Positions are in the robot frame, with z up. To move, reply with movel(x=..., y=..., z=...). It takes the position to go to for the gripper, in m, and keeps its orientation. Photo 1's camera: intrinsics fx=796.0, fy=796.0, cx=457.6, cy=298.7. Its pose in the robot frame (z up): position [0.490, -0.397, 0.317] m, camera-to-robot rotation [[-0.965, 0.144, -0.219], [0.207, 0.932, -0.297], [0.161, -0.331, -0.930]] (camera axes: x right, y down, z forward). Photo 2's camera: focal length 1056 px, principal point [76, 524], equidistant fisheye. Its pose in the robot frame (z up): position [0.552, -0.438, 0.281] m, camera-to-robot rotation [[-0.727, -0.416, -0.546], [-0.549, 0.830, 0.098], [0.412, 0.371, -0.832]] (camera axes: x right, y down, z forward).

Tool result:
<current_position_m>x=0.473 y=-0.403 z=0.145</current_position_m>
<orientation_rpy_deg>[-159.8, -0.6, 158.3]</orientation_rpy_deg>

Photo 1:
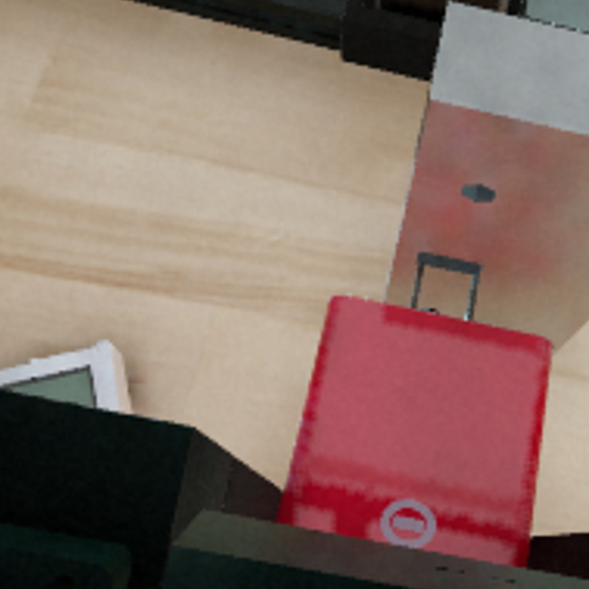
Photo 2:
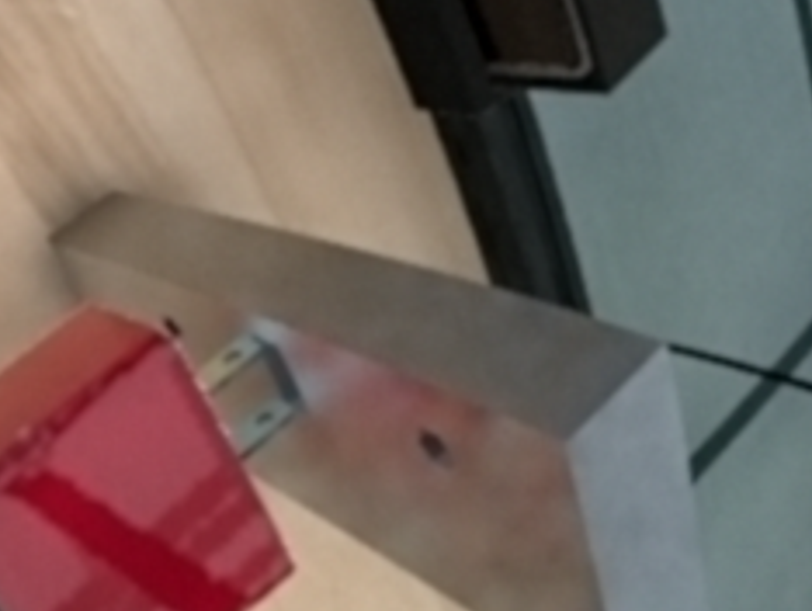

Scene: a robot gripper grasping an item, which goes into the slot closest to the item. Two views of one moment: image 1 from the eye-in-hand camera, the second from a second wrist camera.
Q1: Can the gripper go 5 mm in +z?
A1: movel(x=0.473, y=-0.403, z=0.150)
